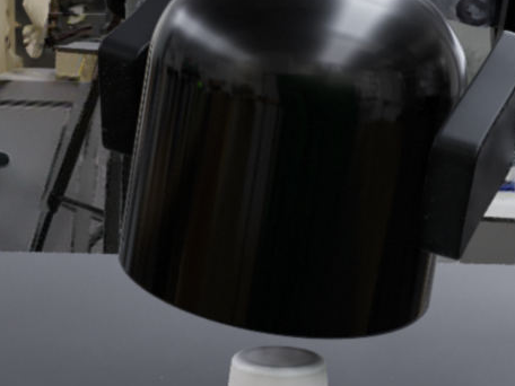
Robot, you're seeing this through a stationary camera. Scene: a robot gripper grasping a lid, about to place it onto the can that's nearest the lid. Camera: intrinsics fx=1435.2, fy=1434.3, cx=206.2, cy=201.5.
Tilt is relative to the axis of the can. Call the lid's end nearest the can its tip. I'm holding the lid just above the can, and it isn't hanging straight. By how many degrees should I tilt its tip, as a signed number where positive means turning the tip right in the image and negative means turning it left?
7°
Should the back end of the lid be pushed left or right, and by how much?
Left, 7°
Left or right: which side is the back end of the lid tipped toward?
Right
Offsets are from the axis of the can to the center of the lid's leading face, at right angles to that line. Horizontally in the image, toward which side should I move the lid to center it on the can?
The right.
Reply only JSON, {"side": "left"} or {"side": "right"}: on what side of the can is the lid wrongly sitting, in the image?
{"side": "left"}
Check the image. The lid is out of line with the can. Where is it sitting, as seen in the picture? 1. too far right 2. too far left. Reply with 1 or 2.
2
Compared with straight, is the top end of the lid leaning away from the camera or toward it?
Toward
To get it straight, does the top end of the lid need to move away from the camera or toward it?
Away
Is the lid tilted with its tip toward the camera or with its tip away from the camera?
It's tilted 9° with its tip away from the camera.
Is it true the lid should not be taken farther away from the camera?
Yes
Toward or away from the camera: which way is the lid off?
Away from the camera
